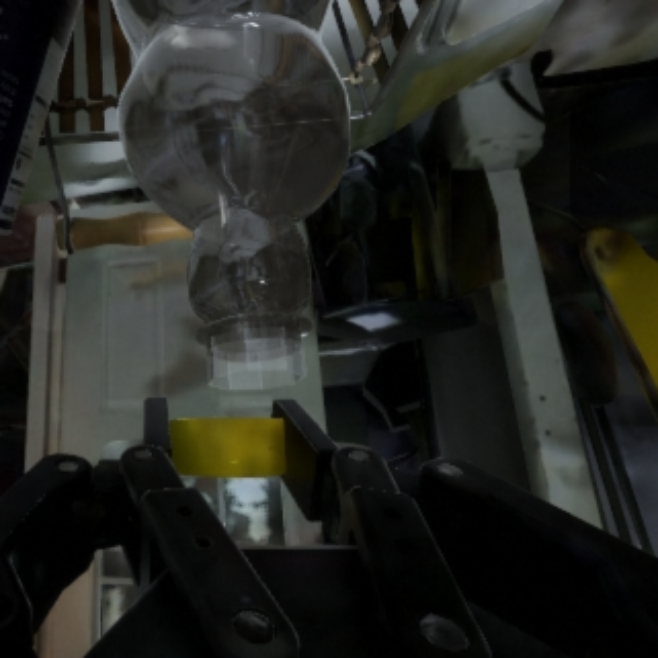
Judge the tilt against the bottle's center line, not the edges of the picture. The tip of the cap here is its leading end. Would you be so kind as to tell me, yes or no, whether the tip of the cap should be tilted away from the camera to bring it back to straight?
Yes

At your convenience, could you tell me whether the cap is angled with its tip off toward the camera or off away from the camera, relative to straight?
Toward

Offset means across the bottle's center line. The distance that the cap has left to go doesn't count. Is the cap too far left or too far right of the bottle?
left

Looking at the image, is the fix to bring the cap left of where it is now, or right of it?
The fix is to bring it right.

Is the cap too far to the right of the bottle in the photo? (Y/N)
N
